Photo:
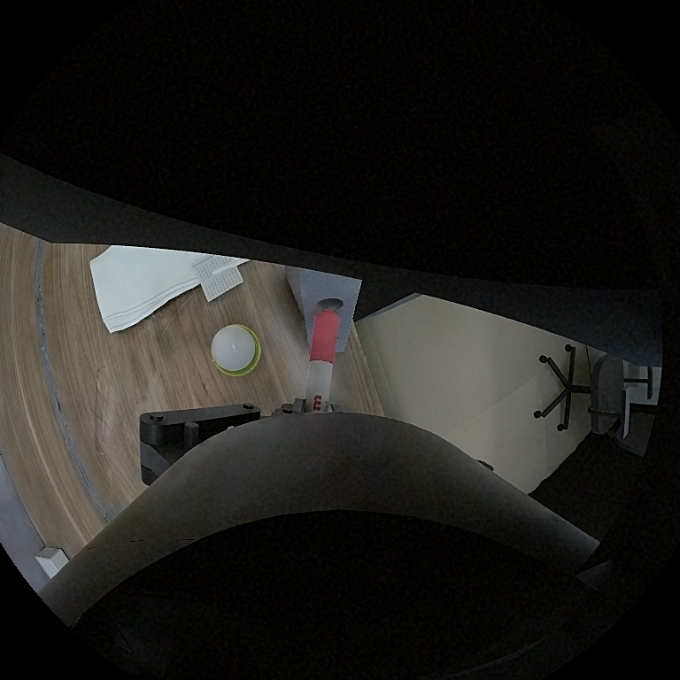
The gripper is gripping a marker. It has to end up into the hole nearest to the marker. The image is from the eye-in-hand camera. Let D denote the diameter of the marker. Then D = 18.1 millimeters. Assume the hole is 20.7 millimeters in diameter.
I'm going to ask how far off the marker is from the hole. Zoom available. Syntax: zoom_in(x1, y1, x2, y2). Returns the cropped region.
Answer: zoom_in(280, 260, 420, 400)
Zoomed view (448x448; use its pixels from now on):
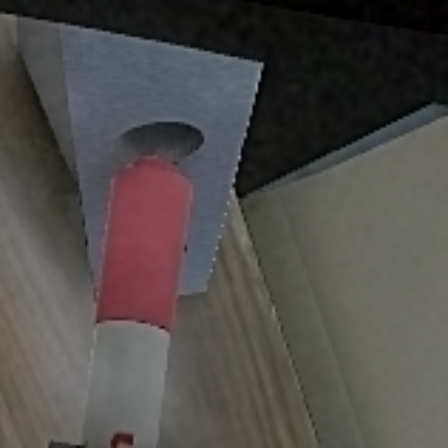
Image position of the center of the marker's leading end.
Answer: [155, 165]
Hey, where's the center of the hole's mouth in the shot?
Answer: [157, 144]
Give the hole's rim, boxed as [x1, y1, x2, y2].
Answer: [111, 121, 203, 165]
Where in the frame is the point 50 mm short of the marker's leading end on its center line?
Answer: [126, 384]
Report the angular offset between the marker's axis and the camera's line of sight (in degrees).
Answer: 64°
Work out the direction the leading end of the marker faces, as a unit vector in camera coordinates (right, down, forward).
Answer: [0.11, -0.93, 0.34]
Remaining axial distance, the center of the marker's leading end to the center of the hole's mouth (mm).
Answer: 3.1 mm
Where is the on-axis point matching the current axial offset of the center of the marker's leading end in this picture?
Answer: [159, 156]
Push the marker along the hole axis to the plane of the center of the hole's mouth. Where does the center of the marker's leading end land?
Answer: [153, 153]
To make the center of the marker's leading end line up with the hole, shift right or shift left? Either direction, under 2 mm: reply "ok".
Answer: ok
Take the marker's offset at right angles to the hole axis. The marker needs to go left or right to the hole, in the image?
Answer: Right
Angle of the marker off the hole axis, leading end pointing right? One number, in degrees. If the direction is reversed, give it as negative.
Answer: 14
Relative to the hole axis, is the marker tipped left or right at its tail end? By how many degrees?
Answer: Left, 14°
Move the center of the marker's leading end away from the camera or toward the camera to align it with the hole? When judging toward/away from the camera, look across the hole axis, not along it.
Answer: Toward
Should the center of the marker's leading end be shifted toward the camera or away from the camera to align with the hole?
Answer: Toward
